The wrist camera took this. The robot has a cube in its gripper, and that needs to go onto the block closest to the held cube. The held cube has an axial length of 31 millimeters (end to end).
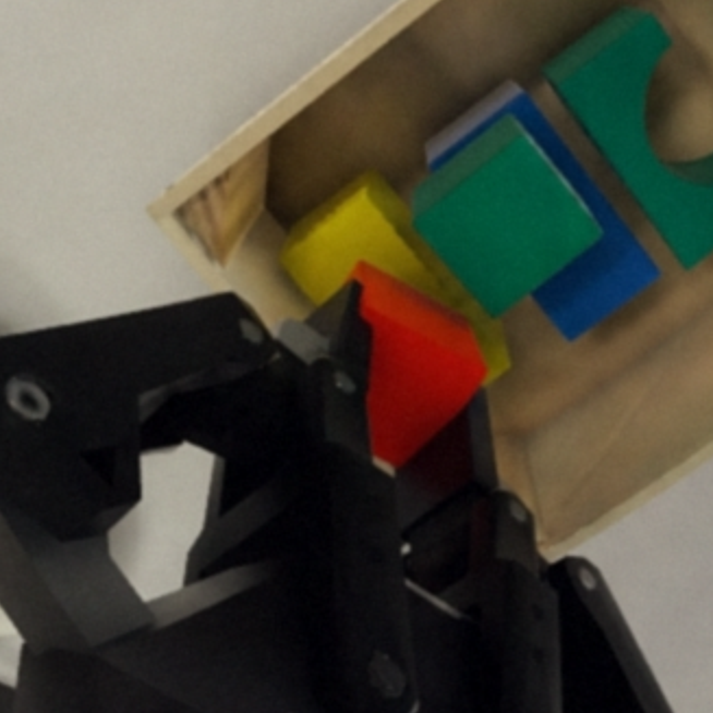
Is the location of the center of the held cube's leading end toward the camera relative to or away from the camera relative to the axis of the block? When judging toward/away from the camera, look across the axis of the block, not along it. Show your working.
Leading end at (381, 335), block at (395, 316)
Gap along the axis ≈ 17.8 mm
Pushed straight on, it lands at (384, 306)
Its miss has a component of 9.1 px toward the camera
Scale that way ≈ 3.6 px/mm
Offset = 9.1 / 3.6 = 2.5 mm
=> toward
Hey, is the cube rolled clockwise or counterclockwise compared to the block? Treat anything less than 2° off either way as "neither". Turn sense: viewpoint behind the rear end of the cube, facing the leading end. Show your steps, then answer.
Across its leading end, its midline runs from (327, 306) to (434, 363)
Matched to the block, that would run from (341, 290) to (420, 377)
So it's rolled about 20° counterclockwise
=> counterclockwise
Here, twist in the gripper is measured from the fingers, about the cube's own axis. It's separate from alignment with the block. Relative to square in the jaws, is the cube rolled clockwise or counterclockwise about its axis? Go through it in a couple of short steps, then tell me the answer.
Across its leading end, its midline runs from (327, 306) to (434, 363)
Square in the fingers, that would run from (335, 296) to (426, 372)
So it's rolled about 12° counterclockwise
=> counterclockwise
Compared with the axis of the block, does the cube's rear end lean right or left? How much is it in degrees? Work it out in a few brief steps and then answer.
Leading end at (381, 335)
30 mm back along its center line: (391, 393)
If it were straight, that would be at (375, 396)
The difference has a component of 15.5 px right
At about 5.03 px/mm, that's 15.5 / 5.03 = 3.1 mm
Its rear end leans asin(3.1 / 30) = 6° that way, so its leading end points left
=> right, 6°
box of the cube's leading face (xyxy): [296, 256, 467, 408]
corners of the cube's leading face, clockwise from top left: (359, 256), (467, 315), (402, 408), (296, 353)
